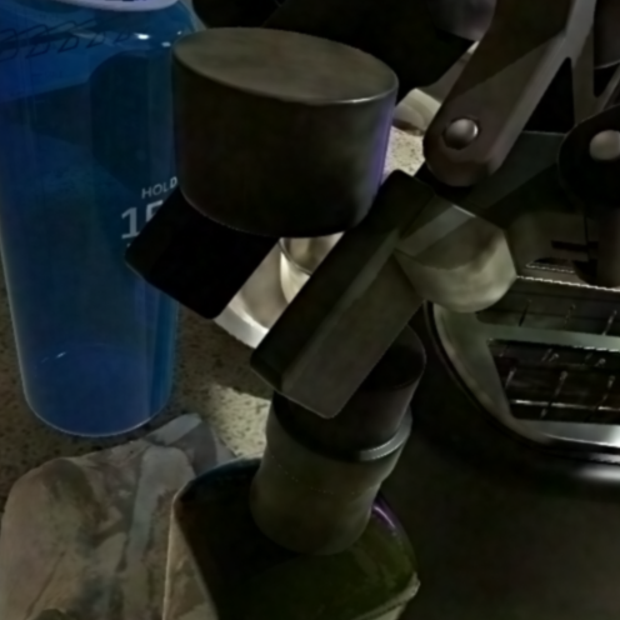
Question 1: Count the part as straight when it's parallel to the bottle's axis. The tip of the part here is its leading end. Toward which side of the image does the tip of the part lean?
Right

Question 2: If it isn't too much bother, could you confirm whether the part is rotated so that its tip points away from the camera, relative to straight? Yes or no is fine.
No

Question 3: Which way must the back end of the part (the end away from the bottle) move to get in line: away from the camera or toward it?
Toward it

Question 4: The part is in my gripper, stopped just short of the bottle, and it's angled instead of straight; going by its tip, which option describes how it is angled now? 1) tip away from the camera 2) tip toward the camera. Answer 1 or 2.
2

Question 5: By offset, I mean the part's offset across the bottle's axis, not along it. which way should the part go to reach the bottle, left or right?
right

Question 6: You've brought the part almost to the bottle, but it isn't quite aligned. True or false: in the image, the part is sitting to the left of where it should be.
True

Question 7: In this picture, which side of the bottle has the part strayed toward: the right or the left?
It has strayed toward the left.

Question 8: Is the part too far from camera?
No
